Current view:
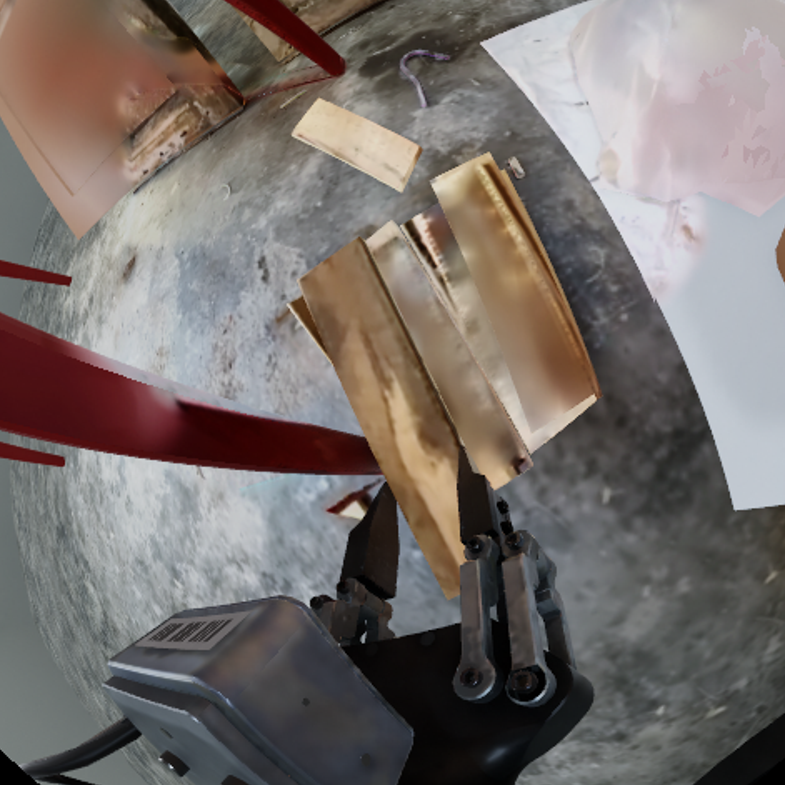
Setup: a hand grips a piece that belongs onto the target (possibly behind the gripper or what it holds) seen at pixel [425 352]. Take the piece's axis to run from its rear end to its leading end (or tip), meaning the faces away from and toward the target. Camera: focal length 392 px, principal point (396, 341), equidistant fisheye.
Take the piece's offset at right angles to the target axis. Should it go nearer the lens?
No
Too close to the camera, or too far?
Too close.
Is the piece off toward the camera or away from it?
toward
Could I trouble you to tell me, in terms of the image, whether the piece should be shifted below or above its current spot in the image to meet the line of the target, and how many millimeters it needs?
Above, 35.9 mm
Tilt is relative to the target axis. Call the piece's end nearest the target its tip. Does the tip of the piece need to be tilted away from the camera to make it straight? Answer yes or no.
no
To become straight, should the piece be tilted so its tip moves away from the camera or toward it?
It should be tilted so its tip moves toward the camera.
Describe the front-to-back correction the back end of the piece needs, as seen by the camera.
Leaning away from the camera
